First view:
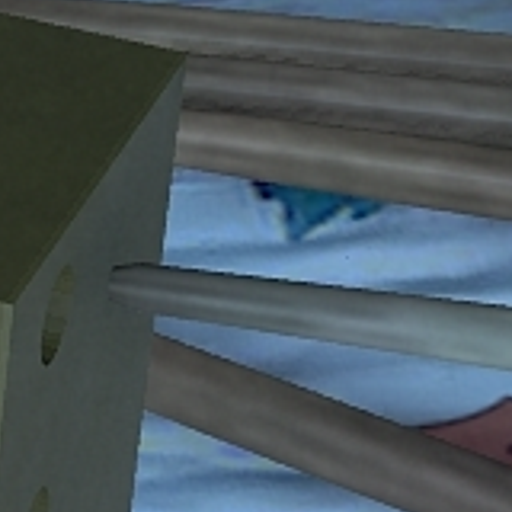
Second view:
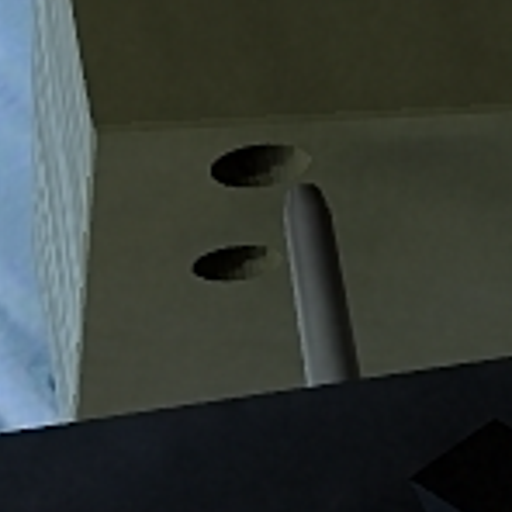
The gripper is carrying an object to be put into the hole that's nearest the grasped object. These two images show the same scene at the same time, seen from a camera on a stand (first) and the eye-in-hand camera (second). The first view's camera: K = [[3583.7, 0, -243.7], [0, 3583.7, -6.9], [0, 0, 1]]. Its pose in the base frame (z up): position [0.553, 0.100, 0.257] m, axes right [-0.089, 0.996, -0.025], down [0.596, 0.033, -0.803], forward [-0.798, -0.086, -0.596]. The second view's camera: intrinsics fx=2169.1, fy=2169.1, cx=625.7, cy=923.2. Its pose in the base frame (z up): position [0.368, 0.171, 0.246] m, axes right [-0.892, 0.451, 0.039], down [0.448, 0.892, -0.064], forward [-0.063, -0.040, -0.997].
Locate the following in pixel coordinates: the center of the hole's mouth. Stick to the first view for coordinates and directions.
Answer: (57, 314)

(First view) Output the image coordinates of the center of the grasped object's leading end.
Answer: (113, 283)

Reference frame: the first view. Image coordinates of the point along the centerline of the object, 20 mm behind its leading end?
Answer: (382, 320)

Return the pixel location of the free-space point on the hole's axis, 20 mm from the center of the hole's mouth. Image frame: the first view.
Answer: (325, 379)

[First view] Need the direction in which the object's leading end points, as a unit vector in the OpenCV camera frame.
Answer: [-0.92, -0.10, 0.39]

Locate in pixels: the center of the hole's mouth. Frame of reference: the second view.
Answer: (260, 166)

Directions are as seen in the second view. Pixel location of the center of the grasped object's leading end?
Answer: (303, 193)

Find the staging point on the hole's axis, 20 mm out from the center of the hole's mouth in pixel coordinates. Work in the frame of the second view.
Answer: (304, 418)

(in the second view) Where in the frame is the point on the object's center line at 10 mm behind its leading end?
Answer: (323, 313)

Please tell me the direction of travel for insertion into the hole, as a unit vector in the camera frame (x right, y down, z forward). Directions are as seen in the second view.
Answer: [-0.18, -0.98, 0.06]

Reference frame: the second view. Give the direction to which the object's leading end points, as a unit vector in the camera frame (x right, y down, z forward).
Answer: [-0.17, -0.97, 0.18]

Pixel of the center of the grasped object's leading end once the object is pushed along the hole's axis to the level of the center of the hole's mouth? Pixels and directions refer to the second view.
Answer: (296, 151)

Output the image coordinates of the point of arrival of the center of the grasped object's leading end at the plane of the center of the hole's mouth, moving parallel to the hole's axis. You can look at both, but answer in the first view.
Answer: (70, 273)

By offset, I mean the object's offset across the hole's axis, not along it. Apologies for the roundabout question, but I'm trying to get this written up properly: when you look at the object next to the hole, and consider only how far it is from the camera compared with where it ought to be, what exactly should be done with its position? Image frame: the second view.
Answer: Move it farther from the camera

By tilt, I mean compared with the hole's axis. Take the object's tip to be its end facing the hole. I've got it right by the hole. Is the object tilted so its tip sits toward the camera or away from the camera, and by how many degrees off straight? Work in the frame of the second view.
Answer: Tip away from the camera, 7°

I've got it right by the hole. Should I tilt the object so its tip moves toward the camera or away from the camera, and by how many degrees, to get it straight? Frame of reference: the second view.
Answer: Tip toward the camera, 7°

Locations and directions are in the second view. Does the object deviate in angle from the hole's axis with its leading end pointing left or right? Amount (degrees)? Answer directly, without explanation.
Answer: right, 1 degree

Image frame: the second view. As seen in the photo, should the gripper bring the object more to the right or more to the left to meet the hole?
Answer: It should bring it more to the left.

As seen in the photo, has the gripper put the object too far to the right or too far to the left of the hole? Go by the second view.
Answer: It has put it too far to the right.
